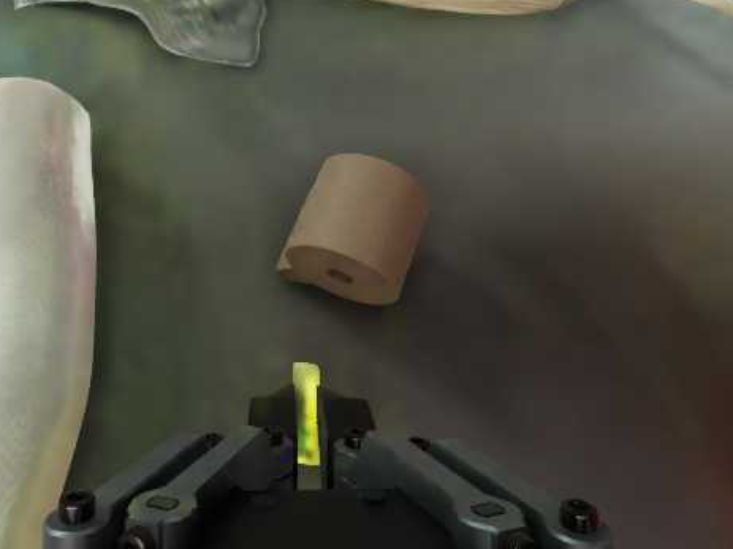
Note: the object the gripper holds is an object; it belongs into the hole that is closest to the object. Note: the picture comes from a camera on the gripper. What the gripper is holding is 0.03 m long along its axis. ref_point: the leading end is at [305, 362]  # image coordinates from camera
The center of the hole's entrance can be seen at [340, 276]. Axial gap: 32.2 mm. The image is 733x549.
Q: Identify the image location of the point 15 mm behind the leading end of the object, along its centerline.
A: [305, 412]
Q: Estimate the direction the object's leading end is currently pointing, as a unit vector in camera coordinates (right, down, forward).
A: [0.01, -0.87, 0.49]
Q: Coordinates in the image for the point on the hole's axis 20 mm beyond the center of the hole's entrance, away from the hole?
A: [319, 329]
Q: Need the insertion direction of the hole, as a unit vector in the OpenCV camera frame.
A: [0.39, -0.80, 0.46]
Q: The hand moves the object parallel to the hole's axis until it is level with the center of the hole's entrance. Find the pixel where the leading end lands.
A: [340, 273]
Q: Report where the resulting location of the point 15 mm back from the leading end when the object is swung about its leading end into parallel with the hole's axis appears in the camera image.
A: [287, 408]
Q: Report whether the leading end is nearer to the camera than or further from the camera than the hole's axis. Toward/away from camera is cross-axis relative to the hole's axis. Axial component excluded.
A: nearer
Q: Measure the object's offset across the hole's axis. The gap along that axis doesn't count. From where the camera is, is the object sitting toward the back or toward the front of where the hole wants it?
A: front
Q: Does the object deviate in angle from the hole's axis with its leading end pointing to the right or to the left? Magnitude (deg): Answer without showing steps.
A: left, 22°
